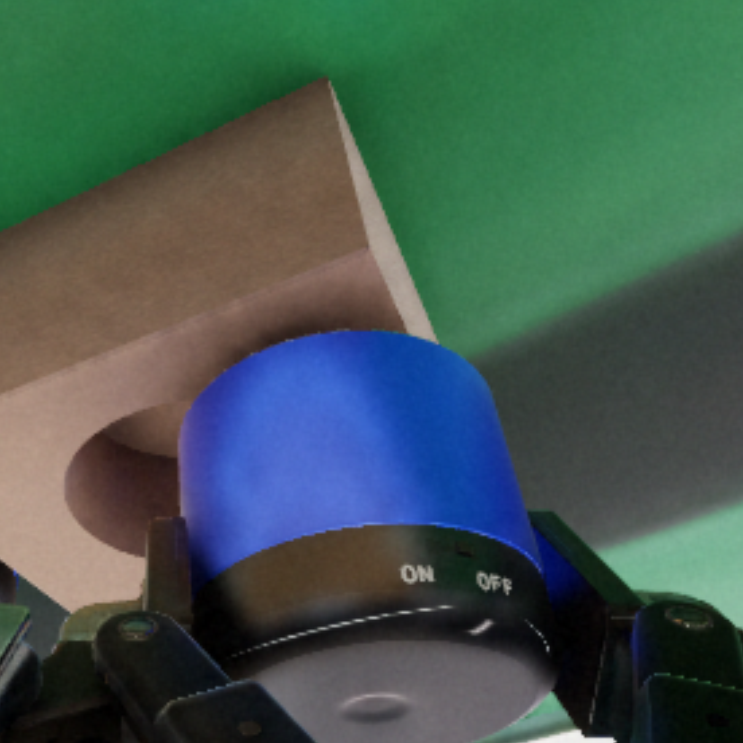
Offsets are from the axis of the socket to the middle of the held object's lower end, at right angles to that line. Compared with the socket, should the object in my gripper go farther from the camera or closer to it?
It should go farther from the camera.
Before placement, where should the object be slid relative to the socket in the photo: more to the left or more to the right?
It should be slid more to the left.
